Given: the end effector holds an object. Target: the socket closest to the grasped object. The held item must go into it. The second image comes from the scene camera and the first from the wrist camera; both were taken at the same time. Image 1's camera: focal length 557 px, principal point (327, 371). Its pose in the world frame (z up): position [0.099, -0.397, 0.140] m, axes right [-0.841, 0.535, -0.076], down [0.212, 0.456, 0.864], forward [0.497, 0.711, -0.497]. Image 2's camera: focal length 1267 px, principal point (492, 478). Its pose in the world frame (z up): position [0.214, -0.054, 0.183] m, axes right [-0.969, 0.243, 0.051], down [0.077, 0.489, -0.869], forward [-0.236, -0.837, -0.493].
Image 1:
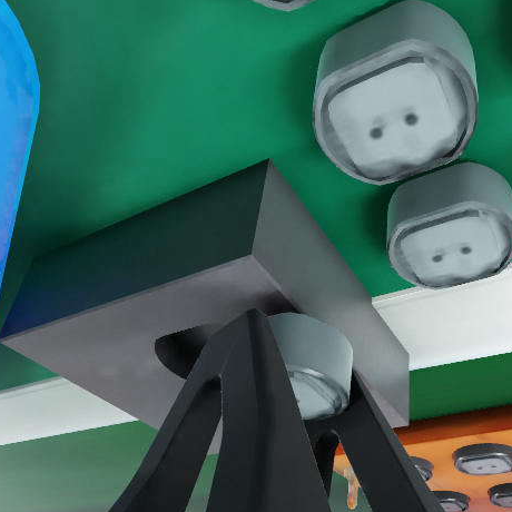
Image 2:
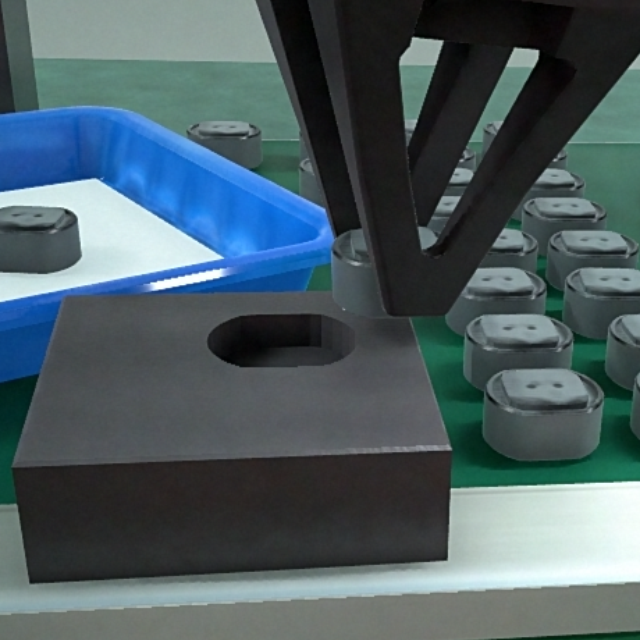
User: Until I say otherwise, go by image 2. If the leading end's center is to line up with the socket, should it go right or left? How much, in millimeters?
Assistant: 24.9 mm left
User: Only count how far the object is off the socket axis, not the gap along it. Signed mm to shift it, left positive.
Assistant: 24.9 mm
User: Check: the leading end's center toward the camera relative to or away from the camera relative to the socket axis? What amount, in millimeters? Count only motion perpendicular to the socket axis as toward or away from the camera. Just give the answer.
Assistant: 9.1 mm away
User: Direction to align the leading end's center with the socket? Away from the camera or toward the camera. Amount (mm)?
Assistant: 9.1 mm toward
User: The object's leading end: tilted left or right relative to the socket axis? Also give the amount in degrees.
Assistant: 1.1° right
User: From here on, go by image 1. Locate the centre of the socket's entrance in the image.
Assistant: (221, 360)
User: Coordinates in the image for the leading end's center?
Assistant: (288, 345)
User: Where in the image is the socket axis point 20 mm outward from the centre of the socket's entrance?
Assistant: (206, 433)
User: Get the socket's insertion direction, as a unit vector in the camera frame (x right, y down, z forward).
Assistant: [0.08, -0.86, 0.50]
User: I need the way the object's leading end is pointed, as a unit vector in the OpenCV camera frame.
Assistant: [0.09, -0.87, 0.48]
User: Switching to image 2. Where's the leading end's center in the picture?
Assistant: (395, 299)
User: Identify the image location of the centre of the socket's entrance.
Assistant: (282, 339)
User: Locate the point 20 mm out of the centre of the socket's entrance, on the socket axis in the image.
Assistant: (280, 252)
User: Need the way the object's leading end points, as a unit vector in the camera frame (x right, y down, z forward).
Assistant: [-0.03, 0.86, 0.51]
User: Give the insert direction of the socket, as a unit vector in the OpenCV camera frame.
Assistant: [-0.05, 0.87, 0.49]
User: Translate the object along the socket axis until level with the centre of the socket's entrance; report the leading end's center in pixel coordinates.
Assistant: (394, 323)
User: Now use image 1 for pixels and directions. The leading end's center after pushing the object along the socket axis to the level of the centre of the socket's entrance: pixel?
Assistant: (291, 322)
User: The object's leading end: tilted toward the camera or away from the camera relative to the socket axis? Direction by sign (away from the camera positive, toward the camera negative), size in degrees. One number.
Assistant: -1.2
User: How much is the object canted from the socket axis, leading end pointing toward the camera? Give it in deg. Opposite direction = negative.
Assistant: 1.2
